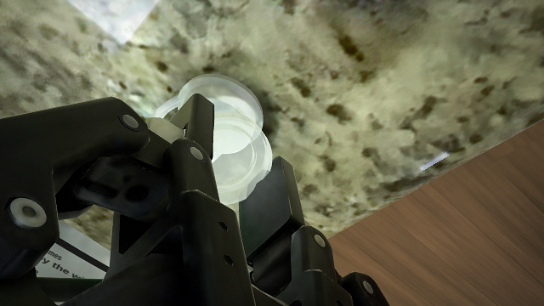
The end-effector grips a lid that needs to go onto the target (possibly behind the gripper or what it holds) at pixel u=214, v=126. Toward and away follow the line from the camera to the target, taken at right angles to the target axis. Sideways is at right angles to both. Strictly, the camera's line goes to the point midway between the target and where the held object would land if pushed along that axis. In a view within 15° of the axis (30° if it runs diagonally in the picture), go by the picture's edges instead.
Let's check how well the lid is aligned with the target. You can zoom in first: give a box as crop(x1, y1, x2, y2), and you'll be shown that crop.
crop(150, 70, 310, 230)
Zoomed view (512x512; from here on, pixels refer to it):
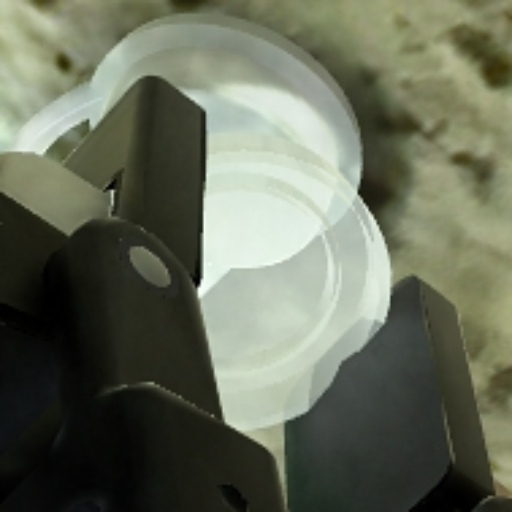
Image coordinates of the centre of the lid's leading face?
x=231, y=267
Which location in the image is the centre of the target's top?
x=207, y=181
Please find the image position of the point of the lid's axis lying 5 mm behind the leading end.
x=235, y=287
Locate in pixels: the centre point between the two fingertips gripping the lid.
x=247, y=250
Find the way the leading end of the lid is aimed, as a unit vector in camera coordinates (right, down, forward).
[-0.18, -0.41, 0.90]
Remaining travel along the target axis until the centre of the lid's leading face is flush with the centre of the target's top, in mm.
9.8 mm
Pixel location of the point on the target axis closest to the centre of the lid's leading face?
x=182, y=238
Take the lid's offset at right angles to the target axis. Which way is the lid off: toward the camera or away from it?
Away from the camera, 1.3 mm.
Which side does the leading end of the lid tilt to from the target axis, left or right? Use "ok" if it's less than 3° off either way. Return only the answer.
left
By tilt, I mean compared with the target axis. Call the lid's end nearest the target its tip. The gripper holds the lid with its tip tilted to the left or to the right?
The tip is tilted to the left.
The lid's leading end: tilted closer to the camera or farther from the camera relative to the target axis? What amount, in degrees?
farther, 23.6°
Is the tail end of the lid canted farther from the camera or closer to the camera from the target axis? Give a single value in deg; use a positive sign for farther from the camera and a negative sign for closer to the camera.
-23.6
